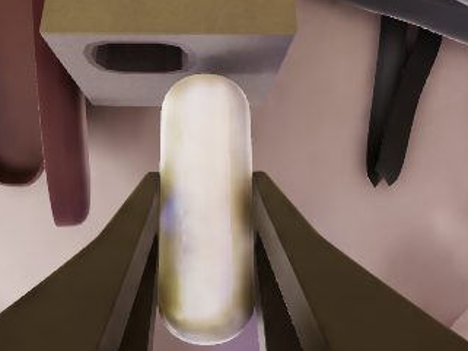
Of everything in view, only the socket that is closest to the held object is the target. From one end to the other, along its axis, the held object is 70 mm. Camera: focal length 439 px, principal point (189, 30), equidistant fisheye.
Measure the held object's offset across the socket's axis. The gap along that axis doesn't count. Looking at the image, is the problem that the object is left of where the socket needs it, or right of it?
It's right of it.
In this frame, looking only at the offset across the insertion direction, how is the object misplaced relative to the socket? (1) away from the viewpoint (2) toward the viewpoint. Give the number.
1
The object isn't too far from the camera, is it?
Yes, it is.
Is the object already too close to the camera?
No
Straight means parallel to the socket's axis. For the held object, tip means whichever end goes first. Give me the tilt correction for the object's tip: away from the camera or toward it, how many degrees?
Toward the camera, 2°
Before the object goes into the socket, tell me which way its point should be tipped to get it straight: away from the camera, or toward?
Toward
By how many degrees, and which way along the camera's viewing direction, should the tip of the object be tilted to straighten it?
2° toward the camera
